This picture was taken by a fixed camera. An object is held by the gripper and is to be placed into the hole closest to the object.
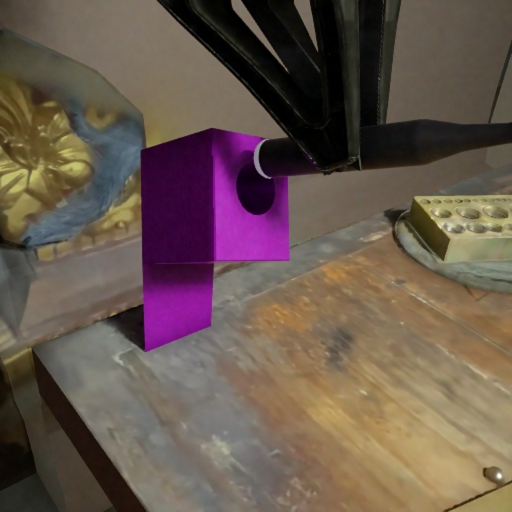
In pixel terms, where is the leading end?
[262, 159]
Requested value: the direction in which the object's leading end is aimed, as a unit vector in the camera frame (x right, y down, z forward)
[-0.76, -0.03, 0.65]
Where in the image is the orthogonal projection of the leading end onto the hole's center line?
[271, 186]
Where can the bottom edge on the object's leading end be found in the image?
[264, 177]
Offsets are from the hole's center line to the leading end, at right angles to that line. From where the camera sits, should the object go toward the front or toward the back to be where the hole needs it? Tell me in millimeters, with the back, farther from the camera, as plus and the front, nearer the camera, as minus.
+1.9 mm
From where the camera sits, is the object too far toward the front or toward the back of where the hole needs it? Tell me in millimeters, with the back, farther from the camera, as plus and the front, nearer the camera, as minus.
-1.9 mm
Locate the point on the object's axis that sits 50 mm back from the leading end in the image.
[397, 145]
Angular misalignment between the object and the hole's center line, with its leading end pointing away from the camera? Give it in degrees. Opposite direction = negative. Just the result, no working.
-6
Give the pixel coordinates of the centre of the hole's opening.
[256, 188]
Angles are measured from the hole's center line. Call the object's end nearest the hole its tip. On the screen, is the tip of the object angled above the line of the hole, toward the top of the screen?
Yes
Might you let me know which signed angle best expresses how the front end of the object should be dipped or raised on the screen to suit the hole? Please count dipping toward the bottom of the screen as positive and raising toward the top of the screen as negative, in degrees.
+5°
